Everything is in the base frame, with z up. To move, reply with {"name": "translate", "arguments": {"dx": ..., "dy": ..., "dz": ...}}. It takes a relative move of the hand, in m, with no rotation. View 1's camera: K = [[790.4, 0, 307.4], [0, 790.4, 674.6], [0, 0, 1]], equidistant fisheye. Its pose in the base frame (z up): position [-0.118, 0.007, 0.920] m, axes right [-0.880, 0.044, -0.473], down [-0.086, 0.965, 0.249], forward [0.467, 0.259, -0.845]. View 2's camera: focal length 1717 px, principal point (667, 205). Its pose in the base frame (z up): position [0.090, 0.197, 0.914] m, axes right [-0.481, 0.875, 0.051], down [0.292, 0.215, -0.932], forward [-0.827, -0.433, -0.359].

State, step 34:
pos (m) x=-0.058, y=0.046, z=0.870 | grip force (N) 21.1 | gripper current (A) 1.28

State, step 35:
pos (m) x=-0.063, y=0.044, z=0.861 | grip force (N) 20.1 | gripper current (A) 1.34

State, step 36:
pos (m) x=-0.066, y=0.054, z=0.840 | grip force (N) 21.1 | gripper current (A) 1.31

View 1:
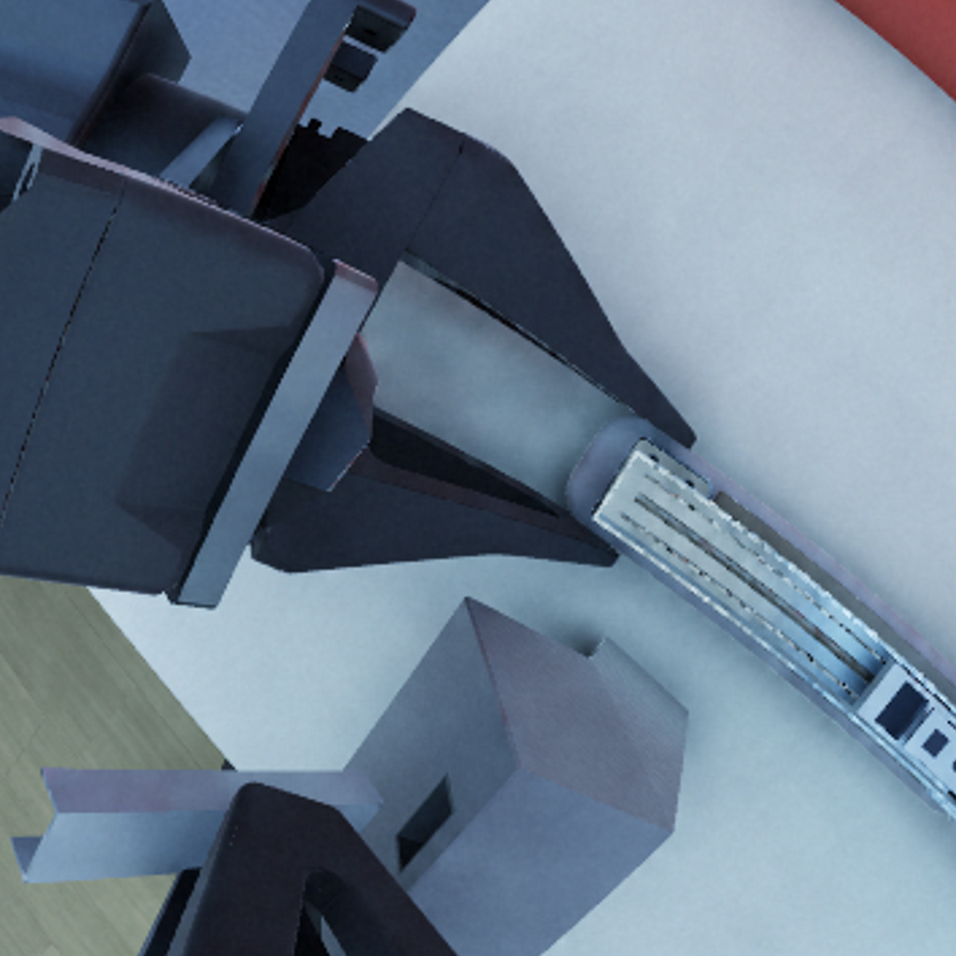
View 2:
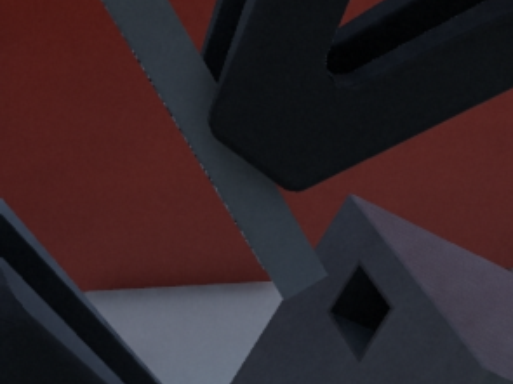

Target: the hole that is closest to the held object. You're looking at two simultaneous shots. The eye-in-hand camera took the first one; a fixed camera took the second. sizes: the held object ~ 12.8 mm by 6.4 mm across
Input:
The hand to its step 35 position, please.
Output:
{"name": "translate", "arguments": {"dx": 0.003, "dy": -0.010, "dz": 0.021}}
